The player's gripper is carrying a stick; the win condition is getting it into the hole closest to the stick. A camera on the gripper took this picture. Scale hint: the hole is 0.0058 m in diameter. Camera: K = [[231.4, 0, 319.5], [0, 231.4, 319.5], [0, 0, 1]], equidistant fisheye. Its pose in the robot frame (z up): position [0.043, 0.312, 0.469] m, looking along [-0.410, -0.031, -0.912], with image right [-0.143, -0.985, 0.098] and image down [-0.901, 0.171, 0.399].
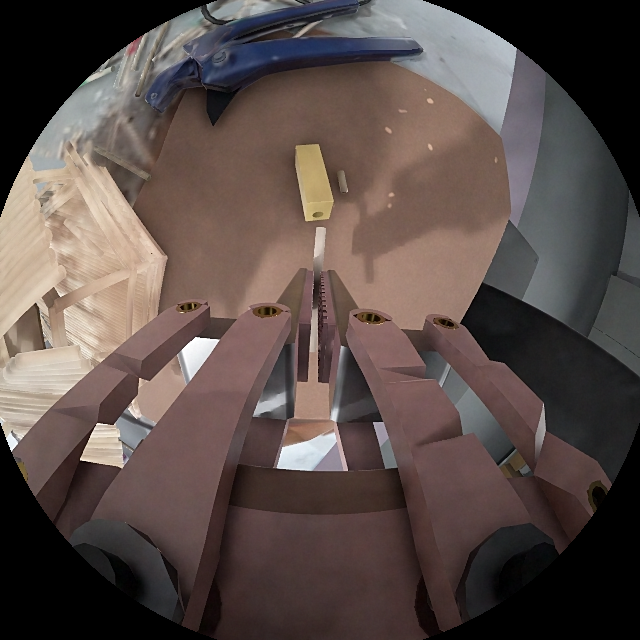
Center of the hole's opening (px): x=317, y=214
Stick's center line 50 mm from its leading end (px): x=313, y=327
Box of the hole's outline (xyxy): [312, 211, 323, 217]
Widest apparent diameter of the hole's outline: 11 px
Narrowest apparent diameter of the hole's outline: 6 px
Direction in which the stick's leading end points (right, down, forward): [0.08, -0.99, -0.14]
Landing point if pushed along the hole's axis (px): x=318, y=214

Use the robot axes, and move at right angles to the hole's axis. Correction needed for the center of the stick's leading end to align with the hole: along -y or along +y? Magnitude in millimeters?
0 mm

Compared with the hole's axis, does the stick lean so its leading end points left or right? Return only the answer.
Right

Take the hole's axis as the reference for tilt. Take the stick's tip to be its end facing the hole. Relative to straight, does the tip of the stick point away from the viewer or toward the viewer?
toward

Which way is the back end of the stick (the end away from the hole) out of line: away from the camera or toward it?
Away from the camera

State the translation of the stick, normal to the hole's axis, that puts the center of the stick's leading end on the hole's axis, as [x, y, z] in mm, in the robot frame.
[0.1, 0.2, 0.1]

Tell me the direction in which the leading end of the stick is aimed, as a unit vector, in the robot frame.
[0.93, -0.24, -0.26]
